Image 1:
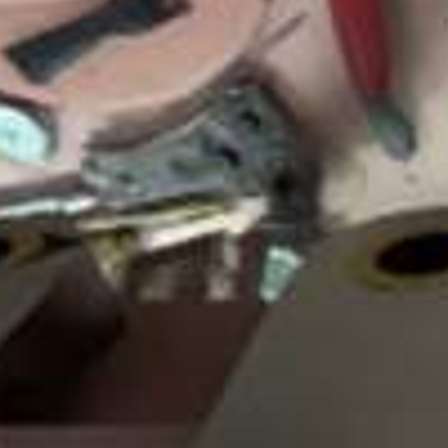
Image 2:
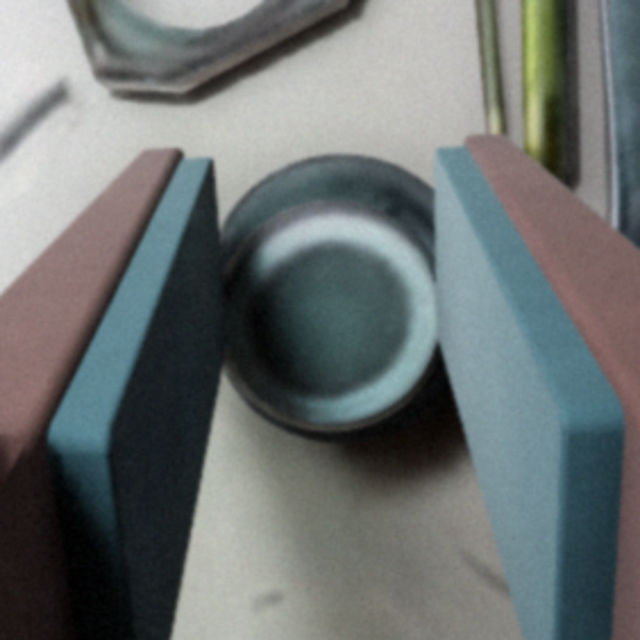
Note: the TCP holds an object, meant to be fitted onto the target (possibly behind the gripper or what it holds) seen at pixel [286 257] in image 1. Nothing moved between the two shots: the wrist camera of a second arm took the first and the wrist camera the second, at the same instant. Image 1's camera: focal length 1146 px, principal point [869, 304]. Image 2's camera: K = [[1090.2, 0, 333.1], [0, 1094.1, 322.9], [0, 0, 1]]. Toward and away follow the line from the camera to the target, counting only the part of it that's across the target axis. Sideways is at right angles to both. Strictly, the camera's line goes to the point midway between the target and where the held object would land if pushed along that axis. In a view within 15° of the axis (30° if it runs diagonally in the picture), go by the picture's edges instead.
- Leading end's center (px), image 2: [331, 314]

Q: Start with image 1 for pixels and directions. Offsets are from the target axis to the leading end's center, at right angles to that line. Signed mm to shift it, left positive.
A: 1 mm

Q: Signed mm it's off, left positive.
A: -1 mm
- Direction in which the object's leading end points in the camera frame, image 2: [-0.01, -0.14, 0.99]
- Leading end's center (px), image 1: [279, 271]
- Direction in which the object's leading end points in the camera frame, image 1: [-0.13, -0.48, 0.87]

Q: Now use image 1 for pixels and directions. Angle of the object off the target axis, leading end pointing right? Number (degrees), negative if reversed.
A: -0.8

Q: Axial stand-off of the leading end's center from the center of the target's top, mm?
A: Can't tell exactly from this far: about 0 to 40 mm. A closer look would settle it.

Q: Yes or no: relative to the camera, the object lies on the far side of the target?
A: No

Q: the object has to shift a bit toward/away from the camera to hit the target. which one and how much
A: away, 1 mm
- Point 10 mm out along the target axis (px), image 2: [333, 299]
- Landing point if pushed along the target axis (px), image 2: [337, 313]
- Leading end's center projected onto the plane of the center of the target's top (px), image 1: [290, 257]
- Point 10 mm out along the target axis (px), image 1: [275, 271]
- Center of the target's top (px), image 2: [339, 299]

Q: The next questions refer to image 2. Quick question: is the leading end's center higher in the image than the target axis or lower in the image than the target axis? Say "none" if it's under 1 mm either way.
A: Lower

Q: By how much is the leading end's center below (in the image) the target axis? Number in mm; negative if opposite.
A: 2

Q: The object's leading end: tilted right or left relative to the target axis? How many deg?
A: 4.3° left
